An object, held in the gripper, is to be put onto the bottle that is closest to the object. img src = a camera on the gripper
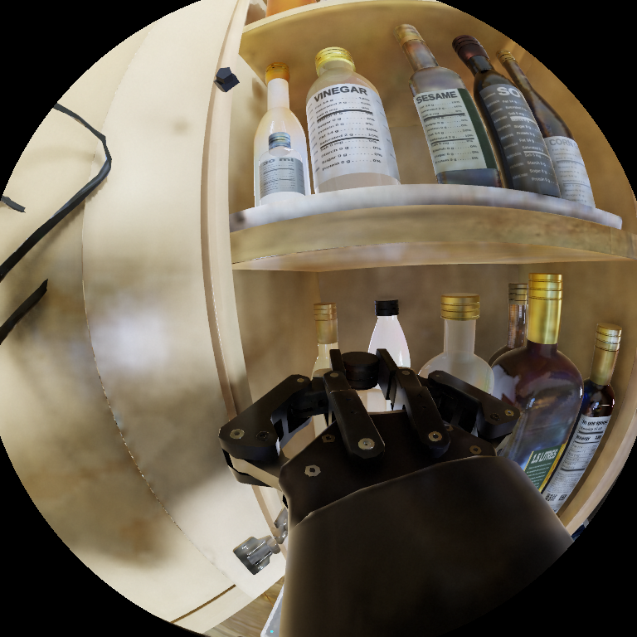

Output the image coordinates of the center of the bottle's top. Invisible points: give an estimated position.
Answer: [370, 395]

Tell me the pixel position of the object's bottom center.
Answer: [357, 381]

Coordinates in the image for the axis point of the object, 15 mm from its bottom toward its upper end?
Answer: [359, 362]

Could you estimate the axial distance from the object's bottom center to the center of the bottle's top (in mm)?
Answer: 12.3 mm

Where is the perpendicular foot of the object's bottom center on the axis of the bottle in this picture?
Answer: [370, 381]

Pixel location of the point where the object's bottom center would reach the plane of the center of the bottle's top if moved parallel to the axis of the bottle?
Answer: [358, 395]

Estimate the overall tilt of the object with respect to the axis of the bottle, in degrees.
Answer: 5°
